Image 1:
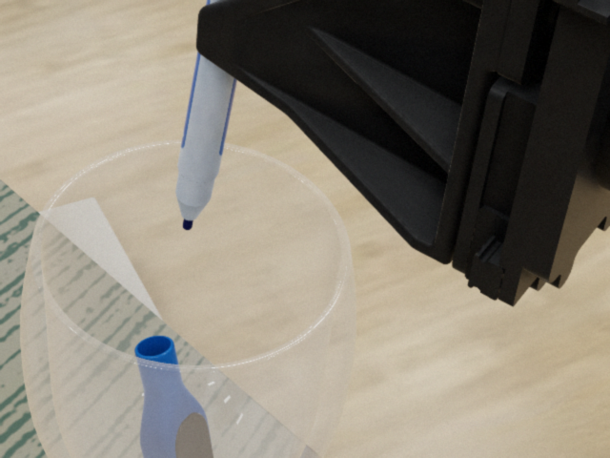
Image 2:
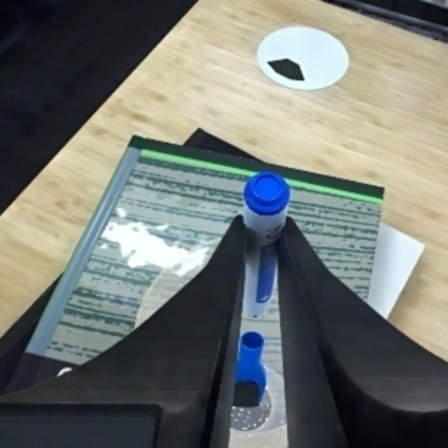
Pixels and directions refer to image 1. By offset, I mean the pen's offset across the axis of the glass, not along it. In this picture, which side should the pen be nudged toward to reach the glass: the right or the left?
It should be nudged toward the right.
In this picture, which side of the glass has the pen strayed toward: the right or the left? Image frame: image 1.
It has strayed toward the left.
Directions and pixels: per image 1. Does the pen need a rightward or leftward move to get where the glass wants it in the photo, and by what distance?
Rightward, 1.5 mm
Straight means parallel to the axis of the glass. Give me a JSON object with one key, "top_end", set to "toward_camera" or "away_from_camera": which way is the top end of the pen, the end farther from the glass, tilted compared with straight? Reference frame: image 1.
{"top_end": "toward_camera"}
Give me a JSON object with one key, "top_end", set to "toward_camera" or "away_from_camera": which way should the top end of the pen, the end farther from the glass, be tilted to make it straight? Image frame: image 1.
{"top_end": "away_from_camera"}
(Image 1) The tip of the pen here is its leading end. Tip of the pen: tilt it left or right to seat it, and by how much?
Right by 6°
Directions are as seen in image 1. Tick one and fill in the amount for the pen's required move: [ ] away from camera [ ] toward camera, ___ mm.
Toward camera, 5.8 mm
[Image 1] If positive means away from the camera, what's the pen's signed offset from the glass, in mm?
+5.8 mm
